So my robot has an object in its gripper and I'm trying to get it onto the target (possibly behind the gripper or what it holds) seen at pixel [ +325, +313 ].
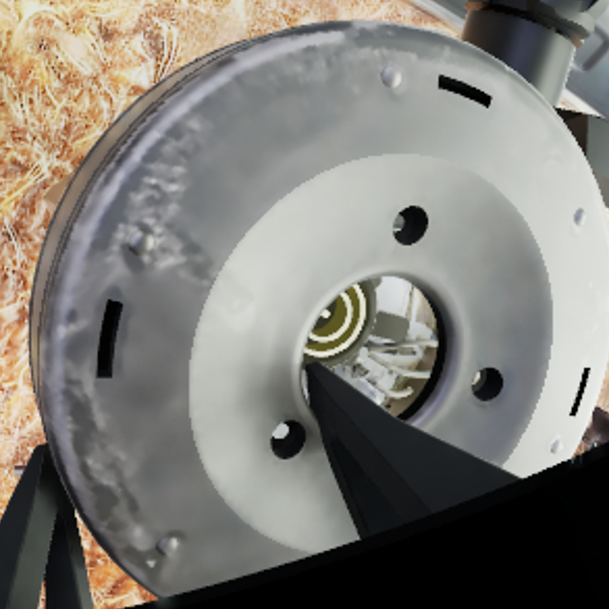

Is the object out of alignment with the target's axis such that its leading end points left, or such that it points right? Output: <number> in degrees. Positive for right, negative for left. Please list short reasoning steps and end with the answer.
Leading end at [338, 335]
30 mm back along its center line: [398, 371]
If it were straight, that would be at [397, 374]
The difference has a component of 0.9 px right
At about 3.95 px/mm, that's 0.9 / 3.95 = 0.2 mm
Its back end leans asin(0.2 / 30) = 0° that way
So: 0

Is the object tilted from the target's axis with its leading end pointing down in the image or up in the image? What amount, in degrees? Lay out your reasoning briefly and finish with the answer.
Leading end at [338, 335]
30 mm back along its center line: [398, 371]
If it were straight, that would be at [397, 374]
The difference has a component of 2.4 px up in the image
At about 4.28 px/mm, that's 2.4 / 4.28 = 0.6 mm
Its back end leans asin(0.6 / 30) = 1° that way, so its leading end points down in the image
So: 1 deg down

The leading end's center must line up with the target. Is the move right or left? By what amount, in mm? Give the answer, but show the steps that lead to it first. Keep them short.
Leading end at [338, 335], target at [325, 313]
Gap along the axis ≈ 18.9 mm
Pushed straight on, it lands at [309, 316]
Its miss has a component of 16.9 px left
Scale that way ≈ 3.22 px/mm
Offset = 16.9 / 3.22 = 5.2 mm
So: 5.2 mm right

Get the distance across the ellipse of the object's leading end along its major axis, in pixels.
570

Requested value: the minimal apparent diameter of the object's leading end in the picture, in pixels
506

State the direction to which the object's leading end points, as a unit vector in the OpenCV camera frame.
[-0.37, -0.32, 0.88]

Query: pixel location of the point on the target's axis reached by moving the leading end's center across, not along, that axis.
[356, 332]
